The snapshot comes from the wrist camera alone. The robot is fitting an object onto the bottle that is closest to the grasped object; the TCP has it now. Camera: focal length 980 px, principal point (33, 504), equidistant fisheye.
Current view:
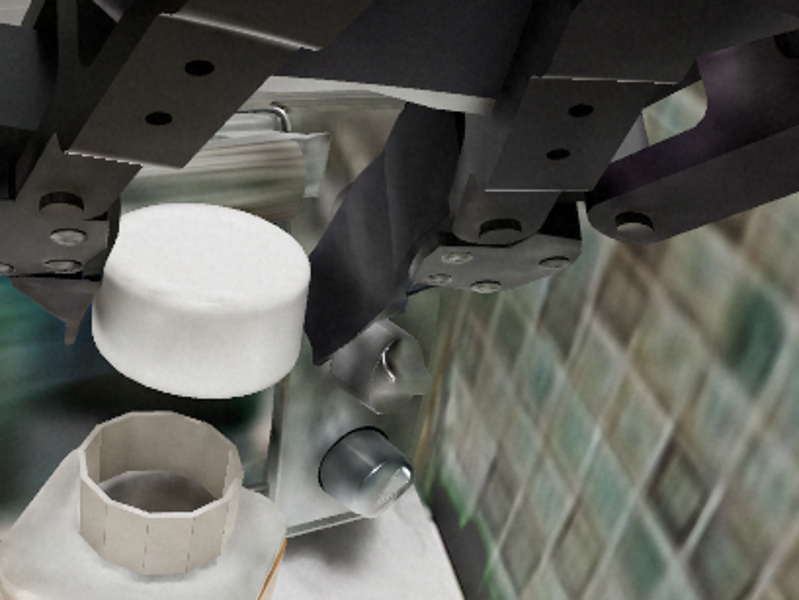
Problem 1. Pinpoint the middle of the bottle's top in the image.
(160, 461)
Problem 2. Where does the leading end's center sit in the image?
(195, 338)
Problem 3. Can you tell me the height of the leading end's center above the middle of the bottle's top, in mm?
31.9 mm
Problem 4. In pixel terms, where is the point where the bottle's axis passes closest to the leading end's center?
(173, 340)
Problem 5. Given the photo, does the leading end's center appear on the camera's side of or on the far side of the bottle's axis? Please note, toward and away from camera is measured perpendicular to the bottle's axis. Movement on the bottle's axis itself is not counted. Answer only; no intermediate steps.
far side
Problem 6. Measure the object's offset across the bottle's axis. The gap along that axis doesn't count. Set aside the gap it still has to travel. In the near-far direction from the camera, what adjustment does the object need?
Move it nearer the camera.
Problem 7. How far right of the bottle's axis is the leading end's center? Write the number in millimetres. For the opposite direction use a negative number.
+4.5
